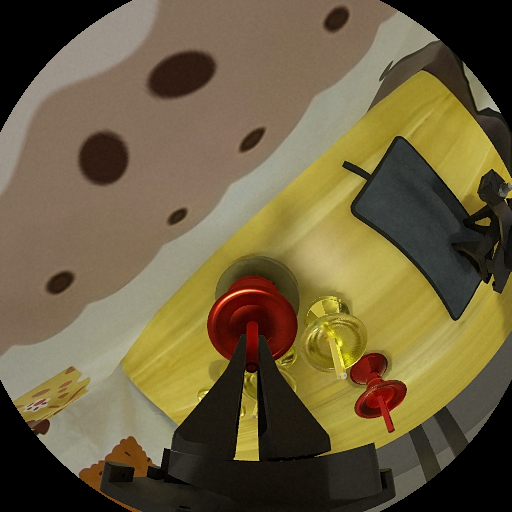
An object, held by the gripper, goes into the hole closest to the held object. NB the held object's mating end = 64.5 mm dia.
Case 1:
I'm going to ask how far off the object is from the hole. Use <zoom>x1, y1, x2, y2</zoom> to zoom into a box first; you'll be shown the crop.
<zoom>150, 240, 320, 410</zoom>
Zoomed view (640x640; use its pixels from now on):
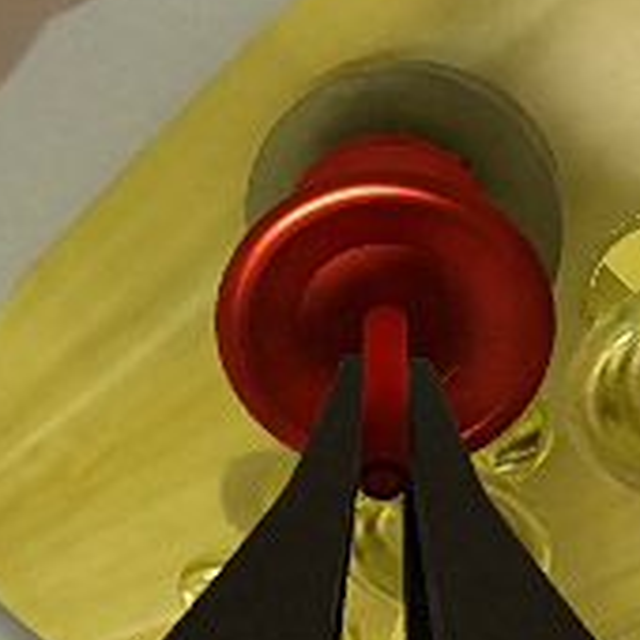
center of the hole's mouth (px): [395, 234]
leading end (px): [387, 235]
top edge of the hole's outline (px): [395, 134]
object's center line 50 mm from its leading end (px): [385, 294]
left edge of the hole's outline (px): [300, 225]
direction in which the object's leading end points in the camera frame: [-0.01, -0.06, 1.00]
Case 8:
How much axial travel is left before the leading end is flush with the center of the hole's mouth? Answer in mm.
Hard to tell at this size: probably 0 to 25 mm. A closer look would settle it.
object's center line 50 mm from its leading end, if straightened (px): [336, 296]
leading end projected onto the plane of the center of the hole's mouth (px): [396, 223]
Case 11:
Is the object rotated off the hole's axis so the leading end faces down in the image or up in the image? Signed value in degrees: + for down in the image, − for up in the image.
+1
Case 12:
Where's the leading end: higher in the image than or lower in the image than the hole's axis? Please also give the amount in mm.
higher, 3.6 mm
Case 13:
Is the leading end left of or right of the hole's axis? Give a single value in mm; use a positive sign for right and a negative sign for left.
+0.3
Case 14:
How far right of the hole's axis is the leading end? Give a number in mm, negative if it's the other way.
+0.3
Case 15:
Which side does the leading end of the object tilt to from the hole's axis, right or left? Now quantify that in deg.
left, 14°
